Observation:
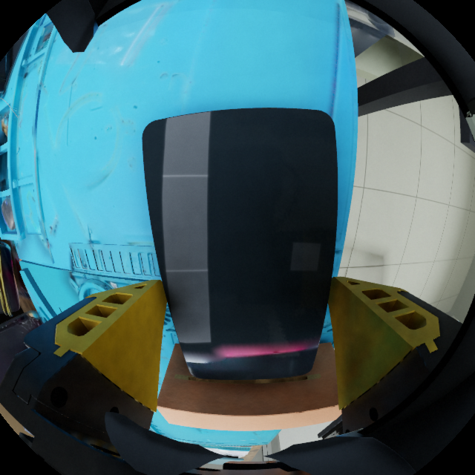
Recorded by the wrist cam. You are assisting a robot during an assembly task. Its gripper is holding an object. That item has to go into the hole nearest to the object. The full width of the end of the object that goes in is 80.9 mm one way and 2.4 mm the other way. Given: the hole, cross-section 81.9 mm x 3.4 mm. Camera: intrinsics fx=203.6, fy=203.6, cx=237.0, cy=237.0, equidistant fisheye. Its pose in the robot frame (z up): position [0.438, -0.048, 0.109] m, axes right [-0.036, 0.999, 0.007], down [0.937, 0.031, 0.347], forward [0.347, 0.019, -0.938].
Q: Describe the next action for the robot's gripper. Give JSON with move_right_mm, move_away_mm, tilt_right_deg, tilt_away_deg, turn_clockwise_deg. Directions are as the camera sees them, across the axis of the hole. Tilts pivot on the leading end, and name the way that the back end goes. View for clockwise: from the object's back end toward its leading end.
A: {"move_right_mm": -1.5, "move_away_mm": -0.5, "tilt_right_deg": 5, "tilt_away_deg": -3, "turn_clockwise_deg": -1}
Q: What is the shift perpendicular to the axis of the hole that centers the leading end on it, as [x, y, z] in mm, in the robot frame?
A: [0.0, -1.5, 0.3]
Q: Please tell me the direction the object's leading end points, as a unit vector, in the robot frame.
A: [0.99, 0.10, 0.07]
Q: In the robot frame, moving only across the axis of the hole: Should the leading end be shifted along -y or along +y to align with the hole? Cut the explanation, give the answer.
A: -y
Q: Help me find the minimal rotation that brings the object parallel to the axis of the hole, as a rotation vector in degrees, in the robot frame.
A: [0, 4, -4]
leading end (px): (251, 379)
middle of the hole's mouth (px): (248, 381)
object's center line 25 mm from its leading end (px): (250, 356)
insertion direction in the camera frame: [-0.01, 0.94, 0.35]
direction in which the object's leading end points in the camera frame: [0.06, 0.96, 0.28]
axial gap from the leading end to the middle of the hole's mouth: 3 mm
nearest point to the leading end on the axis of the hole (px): (249, 379)
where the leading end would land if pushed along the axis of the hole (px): (251, 381)
